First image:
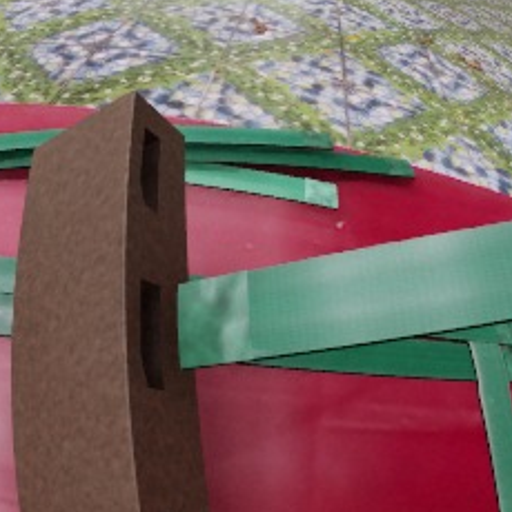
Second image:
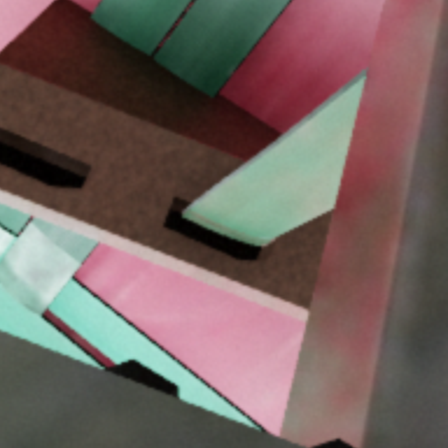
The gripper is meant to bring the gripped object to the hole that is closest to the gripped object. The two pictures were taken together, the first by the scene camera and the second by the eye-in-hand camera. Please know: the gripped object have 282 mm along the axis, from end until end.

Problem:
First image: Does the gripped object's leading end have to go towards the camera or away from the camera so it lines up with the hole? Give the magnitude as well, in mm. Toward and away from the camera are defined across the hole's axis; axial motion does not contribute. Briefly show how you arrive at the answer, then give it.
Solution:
Leading end at (179, 326), hole at (151, 333)
Gap along the axis ≈ 6.6 mm
Pushed straight in, it lands at (151, 332)
Its miss has a component of 0.4 px away from the camera
Scale that way ≈ 3.17 px/mm
Offset = 0.4 / 3.17 = 0.1 mm
Final answer: 0.1 mm towards
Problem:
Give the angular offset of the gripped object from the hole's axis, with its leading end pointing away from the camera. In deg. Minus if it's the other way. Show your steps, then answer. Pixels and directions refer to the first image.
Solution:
Leading end at (179, 326)
30 mm back along its center line: (345, 297)
If it were straight, that would be at (342, 288)
The difference has a component of 0.7 px away from the camera
At about 1.24 px/mm, that's 0.7 / 1.24 = 0.6 mm
Its tail end leans asin(0.6 / 30) = 1° that way, so its leading end points towards the camera
Final answer: -1
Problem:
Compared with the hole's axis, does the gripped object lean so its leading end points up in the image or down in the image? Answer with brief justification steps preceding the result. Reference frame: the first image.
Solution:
Leading end at (179, 326)
30 mm back along its center line: (345, 297)
If it were straight, that would be at (342, 288)
The difference has a component of 9.3 px down in the image
At about 6.44 px/mm, that's 9.3 / 6.44 = 1.4 mm
Its tail end leans asin(1.4 / 30) = 3° that way, so its leading end points up in the image
Final answer: Up
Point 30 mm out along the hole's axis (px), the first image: (302, 298)
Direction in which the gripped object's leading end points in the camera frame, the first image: [-0.94, 0.16, 0.30]
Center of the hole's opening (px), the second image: (219, 233)
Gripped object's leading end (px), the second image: (221, 230)
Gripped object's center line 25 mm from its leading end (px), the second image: (239, 218)
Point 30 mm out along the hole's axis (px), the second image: (232, 222)
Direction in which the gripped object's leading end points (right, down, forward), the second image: [-0.26, 0.22, 0.94]
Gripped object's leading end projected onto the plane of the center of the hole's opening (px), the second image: (218, 232)
